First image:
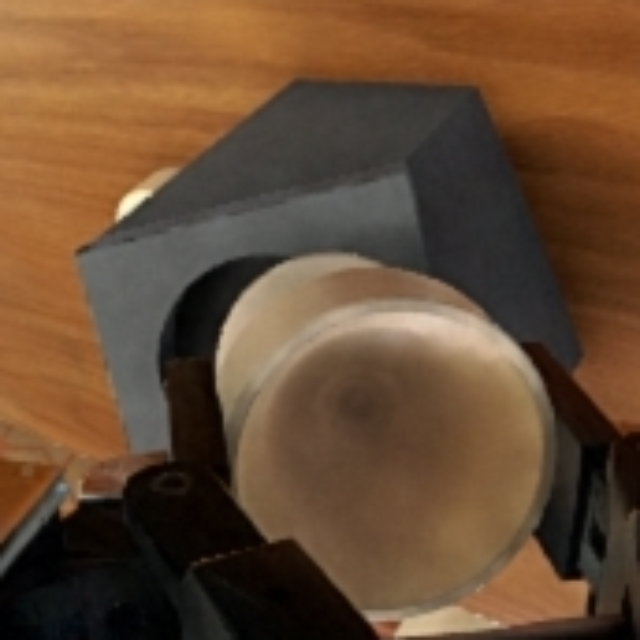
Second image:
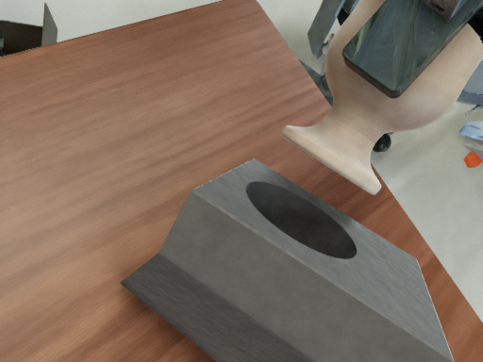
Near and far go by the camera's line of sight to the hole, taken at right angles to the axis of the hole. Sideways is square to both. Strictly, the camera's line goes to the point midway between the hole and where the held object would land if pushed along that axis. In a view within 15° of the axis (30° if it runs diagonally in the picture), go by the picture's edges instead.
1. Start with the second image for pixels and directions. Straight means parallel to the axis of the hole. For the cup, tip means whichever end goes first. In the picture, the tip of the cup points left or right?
left

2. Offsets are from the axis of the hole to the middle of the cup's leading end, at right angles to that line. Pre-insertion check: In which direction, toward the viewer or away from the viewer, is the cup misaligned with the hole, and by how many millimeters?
Away from the viewer, 13.5 mm

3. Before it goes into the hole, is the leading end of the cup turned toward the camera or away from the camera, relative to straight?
toward
